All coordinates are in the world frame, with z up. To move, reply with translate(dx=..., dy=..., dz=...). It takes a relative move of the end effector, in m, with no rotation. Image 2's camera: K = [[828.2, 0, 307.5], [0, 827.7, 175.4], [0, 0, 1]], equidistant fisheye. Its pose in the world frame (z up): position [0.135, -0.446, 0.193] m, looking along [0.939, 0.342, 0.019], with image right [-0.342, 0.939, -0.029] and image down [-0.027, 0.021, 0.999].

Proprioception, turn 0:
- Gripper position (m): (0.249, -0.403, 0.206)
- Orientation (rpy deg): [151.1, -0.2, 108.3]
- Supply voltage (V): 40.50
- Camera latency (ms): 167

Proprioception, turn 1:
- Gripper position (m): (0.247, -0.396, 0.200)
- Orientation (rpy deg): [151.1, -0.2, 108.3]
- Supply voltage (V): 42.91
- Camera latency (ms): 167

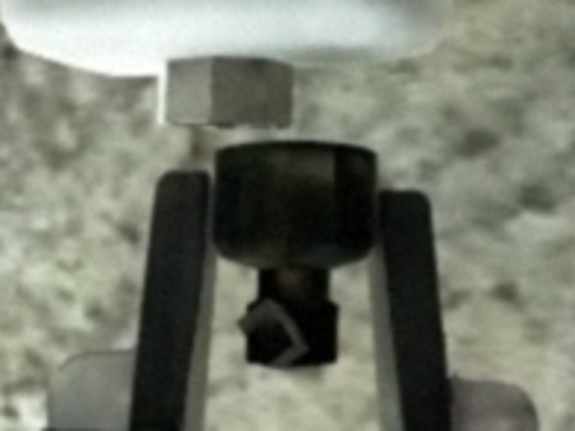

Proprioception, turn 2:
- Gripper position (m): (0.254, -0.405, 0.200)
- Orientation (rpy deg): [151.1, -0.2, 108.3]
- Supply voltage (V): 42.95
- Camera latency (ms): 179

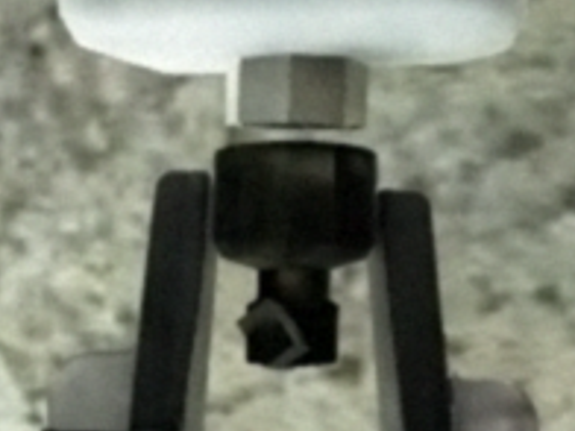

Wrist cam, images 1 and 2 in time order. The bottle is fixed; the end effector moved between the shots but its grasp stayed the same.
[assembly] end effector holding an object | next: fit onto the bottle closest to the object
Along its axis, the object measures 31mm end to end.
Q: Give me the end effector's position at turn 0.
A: (0.249, -0.403, 0.206)
